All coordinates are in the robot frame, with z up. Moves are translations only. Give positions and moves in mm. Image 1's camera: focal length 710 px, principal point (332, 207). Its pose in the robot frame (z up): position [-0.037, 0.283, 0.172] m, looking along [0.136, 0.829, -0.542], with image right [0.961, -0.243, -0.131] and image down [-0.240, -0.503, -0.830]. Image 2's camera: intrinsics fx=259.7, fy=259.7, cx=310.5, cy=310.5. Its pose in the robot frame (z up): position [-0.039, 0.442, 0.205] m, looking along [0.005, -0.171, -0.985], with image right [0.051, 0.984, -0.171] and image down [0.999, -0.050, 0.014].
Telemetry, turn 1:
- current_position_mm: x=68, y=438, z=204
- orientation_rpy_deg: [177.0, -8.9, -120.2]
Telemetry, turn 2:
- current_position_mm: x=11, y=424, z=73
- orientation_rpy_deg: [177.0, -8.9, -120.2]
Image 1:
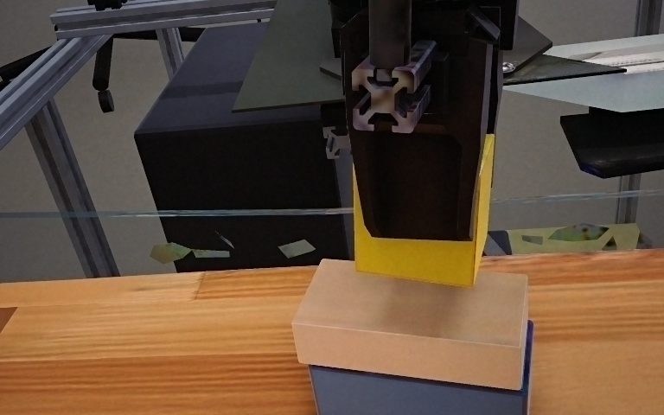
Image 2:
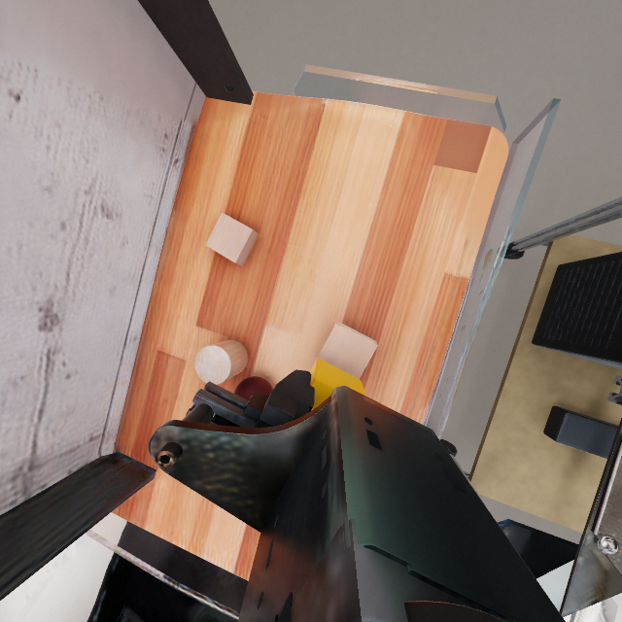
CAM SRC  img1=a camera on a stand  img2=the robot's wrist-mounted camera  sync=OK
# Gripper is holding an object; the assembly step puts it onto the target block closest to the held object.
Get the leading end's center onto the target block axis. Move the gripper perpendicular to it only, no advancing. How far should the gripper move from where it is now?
x=-4, y=3, z=0
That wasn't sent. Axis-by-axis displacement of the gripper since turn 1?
x=-57, y=-14, z=-131
